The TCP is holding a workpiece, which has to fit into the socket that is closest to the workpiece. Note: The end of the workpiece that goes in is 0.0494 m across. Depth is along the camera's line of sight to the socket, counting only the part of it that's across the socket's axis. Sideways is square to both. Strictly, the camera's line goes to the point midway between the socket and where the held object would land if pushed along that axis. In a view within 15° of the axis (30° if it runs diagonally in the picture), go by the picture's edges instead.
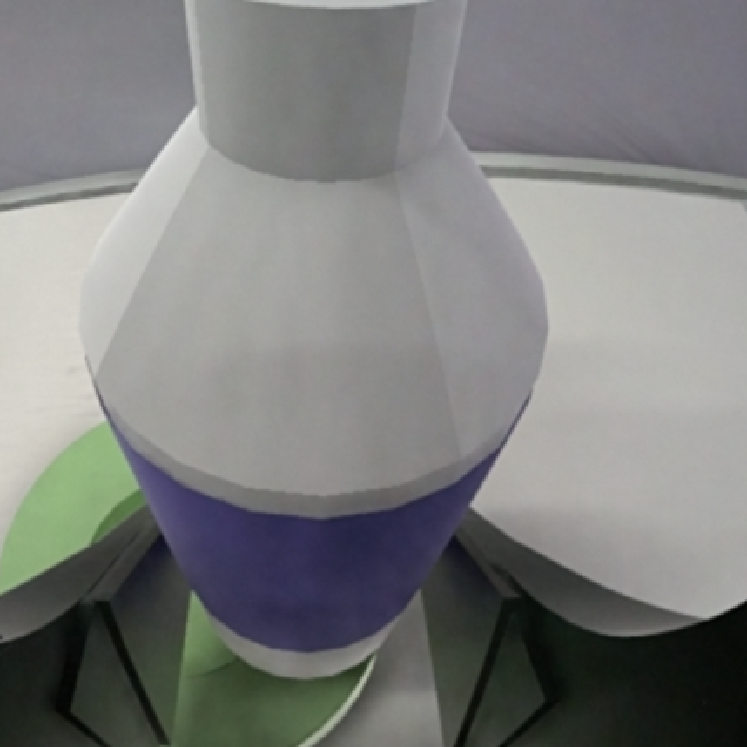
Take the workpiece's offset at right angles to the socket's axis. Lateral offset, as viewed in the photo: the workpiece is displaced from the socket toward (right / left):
Right

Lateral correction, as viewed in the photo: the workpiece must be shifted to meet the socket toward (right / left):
Left

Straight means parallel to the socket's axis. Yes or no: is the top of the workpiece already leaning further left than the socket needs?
no

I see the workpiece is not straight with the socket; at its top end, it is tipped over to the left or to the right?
It is tipped to the right.

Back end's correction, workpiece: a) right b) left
b

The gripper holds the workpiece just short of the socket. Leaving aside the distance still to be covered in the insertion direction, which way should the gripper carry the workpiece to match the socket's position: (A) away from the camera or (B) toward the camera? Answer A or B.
A

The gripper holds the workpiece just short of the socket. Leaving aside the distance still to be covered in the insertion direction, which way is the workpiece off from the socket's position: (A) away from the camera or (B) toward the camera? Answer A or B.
B

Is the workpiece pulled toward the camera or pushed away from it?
pulled

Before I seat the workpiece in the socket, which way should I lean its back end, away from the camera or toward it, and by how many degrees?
Away from the camera, by 2 degrees.

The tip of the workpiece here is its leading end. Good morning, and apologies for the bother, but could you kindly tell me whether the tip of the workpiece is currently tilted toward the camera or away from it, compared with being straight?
Away
